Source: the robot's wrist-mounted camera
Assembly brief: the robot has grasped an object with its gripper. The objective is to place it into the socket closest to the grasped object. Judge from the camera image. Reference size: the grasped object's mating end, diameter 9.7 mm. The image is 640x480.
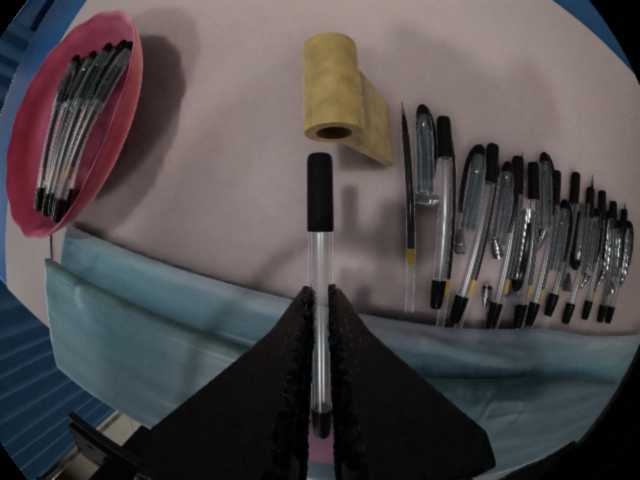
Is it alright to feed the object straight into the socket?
No. Shift the object 5.8 mm right and 2.8 mm farther from the camera. Then guide it straight in.
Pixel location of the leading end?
[319, 155]
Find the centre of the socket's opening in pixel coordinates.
[334, 133]
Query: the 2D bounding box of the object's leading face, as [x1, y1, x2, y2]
[307, 151, 332, 158]
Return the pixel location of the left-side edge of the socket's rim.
[315, 133]
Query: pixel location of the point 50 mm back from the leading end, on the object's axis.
[320, 289]
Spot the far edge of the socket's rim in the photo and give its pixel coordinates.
[333, 139]
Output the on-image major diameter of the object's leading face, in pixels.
25 px
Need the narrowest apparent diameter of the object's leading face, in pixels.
6 px
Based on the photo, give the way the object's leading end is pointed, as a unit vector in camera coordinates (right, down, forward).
[-0.01, -1.00, -0.06]
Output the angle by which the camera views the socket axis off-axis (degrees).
70°
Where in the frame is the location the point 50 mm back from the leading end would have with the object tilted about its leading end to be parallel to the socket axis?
[323, 289]
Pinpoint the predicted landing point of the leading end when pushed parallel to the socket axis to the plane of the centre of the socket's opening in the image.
[318, 131]
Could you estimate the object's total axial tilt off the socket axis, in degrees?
1°
